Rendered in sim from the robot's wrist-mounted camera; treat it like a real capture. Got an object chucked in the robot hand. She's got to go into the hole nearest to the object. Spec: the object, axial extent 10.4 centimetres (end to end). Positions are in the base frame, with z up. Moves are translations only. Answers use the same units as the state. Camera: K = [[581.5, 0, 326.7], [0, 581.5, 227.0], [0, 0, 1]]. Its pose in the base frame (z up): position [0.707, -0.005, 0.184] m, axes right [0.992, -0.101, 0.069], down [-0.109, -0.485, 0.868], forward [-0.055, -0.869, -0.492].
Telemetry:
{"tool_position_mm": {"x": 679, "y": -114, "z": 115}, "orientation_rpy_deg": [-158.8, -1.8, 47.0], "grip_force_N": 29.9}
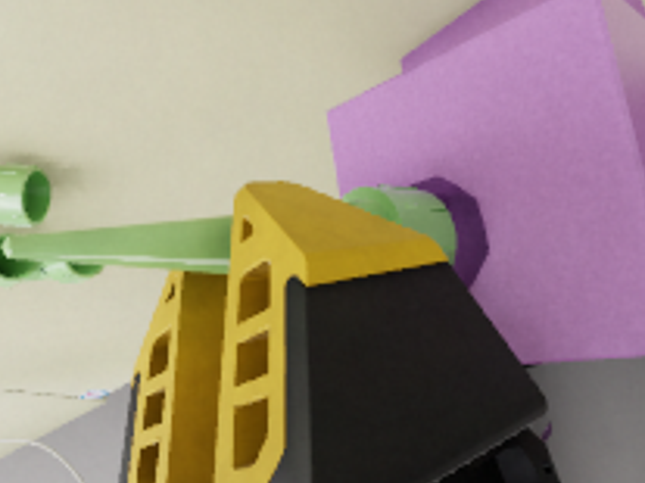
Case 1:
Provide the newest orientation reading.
[-158.8, -1.8, 47.0]
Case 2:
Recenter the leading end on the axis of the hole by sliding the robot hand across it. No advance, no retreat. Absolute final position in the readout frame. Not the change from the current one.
{"x": 681, "y": -112, "z": 116}
